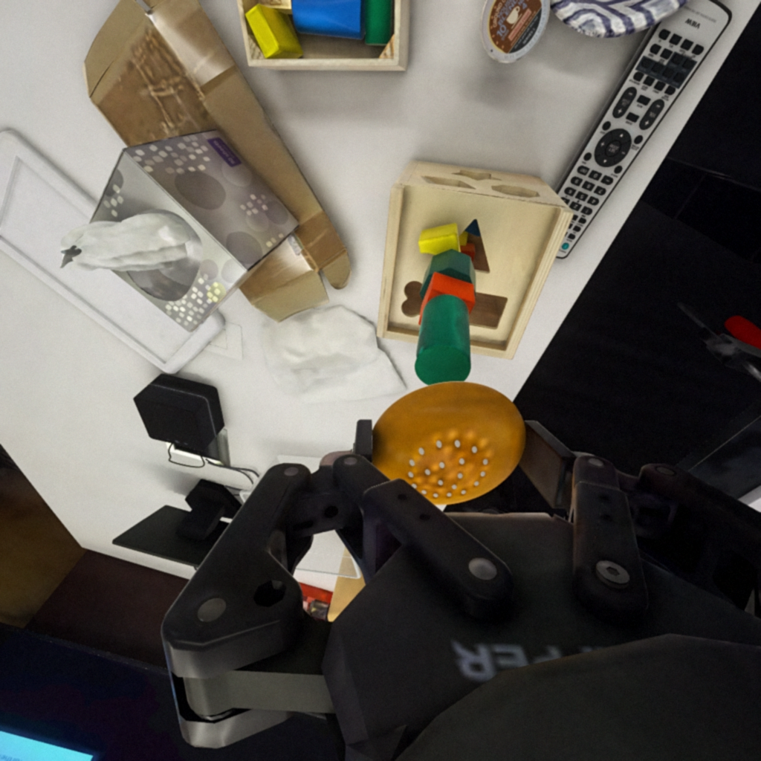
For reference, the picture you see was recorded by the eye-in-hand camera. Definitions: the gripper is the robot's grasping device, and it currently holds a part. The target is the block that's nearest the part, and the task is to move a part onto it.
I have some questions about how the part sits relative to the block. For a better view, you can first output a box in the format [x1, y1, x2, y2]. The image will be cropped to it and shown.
[320, 320, 530, 530]
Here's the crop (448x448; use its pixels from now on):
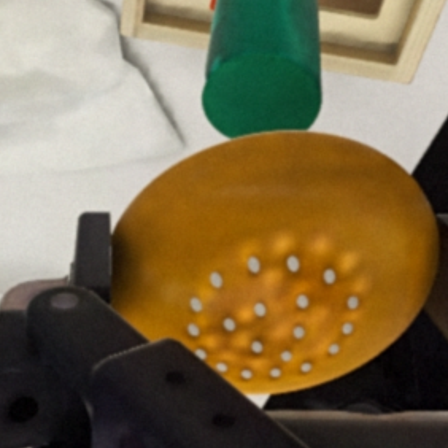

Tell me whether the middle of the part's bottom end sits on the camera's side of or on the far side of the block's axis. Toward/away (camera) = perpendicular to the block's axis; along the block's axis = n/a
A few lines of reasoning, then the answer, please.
Leading end at (264, 259), block at (260, 103)
Gap along the axis ≈ 42.4 mm
Pushed straight on, it lands at (270, 136)
Its miss has a component of 32.3 px away from the camera
Scale that way ≈ 3.03 px/mm
Offset = 32.3 / 3.03 = 10.7 mm
Answer: far side

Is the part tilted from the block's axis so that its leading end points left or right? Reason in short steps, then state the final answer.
Leading end at (264, 259)
10 mm back along its center line: (275, 294)
If it were straight, that would be at (263, 295)
The difference has a component of 12.1 px right
At about 4.88 px/mm, that's 12.1 / 4.88 = 2.5 mm
Its rear end leans asin(2.5 / 10) = 14° that way, so its leading end points left
Answer: left

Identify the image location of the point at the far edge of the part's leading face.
(260, 361)

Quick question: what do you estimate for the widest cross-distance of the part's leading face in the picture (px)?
327

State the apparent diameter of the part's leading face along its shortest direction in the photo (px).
228

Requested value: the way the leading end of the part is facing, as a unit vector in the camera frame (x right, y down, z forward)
[-0.07, -0.58, 0.81]

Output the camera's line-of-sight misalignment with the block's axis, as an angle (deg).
37
